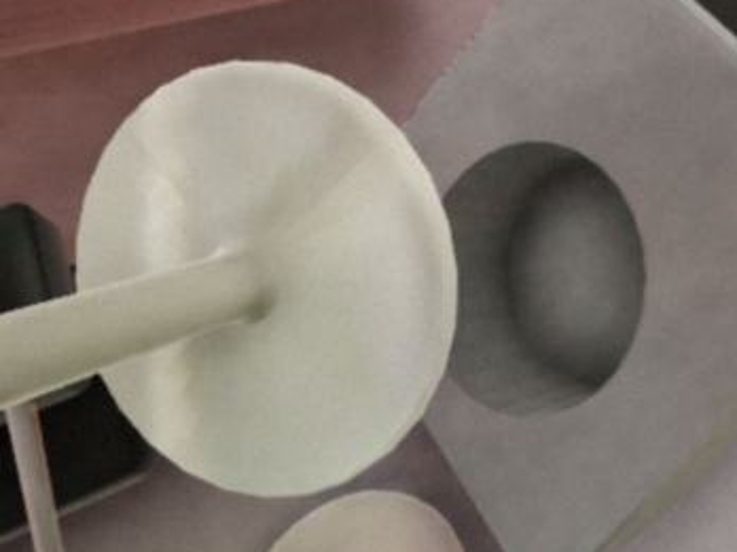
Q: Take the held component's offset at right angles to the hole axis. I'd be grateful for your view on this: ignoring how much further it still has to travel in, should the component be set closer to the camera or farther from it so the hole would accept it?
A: farther
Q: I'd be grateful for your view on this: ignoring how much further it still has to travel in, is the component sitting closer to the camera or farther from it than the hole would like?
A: closer
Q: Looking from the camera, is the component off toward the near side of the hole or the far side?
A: Near side
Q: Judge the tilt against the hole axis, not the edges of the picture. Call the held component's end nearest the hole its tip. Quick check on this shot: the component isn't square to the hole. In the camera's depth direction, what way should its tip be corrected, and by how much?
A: Toward the camera, 10°
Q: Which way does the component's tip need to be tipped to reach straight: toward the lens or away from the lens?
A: Toward the lens, by 10°.
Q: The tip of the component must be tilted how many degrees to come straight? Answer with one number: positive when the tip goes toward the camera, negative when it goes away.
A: +10°
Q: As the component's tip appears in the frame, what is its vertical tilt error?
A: Tip tilted up
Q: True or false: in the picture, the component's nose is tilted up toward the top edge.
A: True
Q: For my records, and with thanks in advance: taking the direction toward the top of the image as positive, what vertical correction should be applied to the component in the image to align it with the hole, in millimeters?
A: -2 mm
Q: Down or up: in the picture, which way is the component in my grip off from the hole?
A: up
